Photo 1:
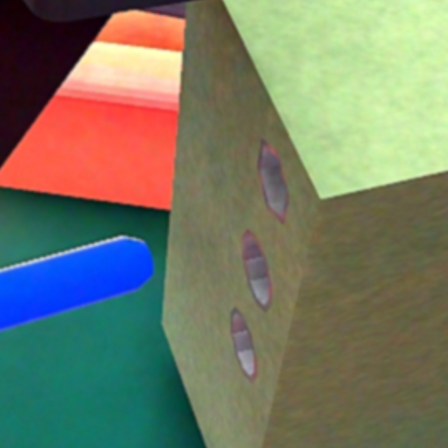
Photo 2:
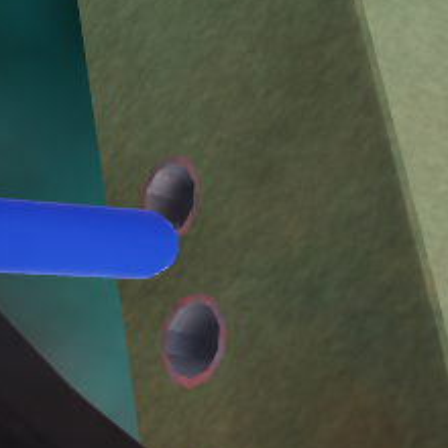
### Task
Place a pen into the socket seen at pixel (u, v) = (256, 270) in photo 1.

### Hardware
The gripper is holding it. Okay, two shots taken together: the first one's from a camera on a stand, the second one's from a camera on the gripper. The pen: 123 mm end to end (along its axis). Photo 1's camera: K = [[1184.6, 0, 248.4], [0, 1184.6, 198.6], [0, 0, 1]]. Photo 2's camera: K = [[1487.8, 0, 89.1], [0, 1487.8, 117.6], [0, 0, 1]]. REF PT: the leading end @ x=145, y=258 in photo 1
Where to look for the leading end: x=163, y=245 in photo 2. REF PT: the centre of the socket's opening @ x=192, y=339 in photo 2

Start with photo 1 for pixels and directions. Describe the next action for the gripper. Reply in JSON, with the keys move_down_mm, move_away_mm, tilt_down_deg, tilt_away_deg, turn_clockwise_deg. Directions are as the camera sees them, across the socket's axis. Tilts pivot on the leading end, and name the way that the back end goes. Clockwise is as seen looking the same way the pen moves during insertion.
{"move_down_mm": 5.2, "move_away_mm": -10.2, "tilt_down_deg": -3, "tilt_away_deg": 8, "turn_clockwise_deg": 0}
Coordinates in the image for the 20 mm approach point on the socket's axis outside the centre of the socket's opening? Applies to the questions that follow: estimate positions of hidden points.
x=113, y=304
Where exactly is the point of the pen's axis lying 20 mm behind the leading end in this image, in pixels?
x=9, y=297
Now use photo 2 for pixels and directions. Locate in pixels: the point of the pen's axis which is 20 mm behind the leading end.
x=14, y=236
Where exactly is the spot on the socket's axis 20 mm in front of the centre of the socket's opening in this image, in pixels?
x=64, y=313
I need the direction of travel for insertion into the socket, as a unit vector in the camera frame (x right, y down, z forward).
[0.77, 0.24, 0.60]
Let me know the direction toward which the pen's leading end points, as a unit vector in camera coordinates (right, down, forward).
[0.82, 0.10, 0.56]
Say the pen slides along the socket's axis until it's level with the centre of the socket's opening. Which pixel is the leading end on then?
x=241, y=264
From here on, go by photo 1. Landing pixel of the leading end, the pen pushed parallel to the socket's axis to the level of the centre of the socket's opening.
x=229, y=239
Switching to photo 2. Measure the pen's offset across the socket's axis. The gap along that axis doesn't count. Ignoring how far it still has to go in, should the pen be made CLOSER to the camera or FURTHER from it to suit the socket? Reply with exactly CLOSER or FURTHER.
FURTHER
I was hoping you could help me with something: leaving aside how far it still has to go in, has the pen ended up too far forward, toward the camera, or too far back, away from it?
forward
